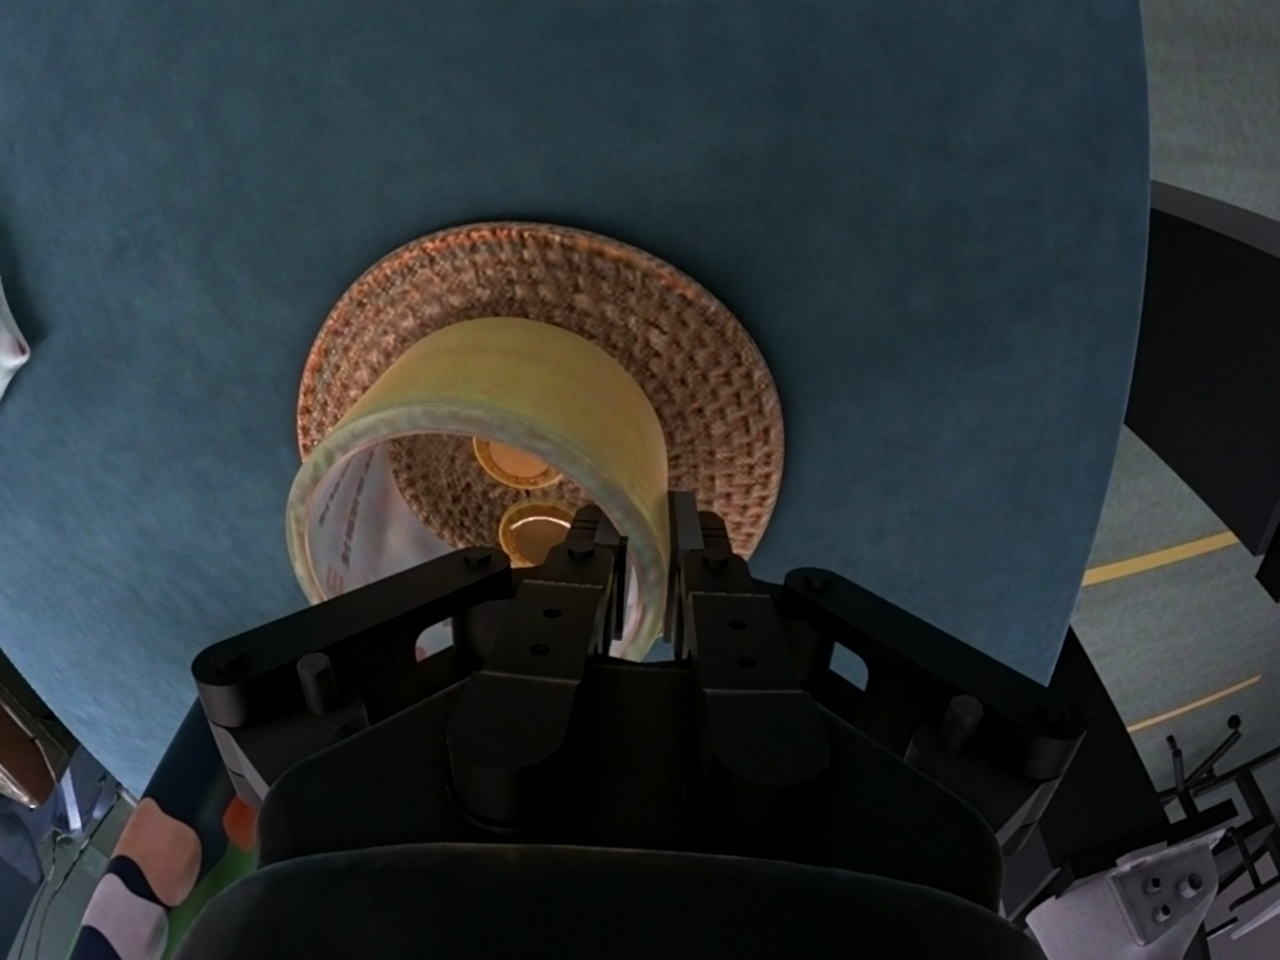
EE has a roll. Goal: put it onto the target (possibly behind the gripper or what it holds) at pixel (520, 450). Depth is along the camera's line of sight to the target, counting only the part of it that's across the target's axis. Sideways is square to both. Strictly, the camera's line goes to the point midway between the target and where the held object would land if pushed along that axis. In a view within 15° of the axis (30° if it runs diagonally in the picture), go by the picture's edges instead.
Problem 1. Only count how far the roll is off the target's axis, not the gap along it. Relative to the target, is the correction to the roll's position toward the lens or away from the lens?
Toward the lens

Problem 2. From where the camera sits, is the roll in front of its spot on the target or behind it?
behind

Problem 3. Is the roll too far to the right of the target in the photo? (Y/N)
N
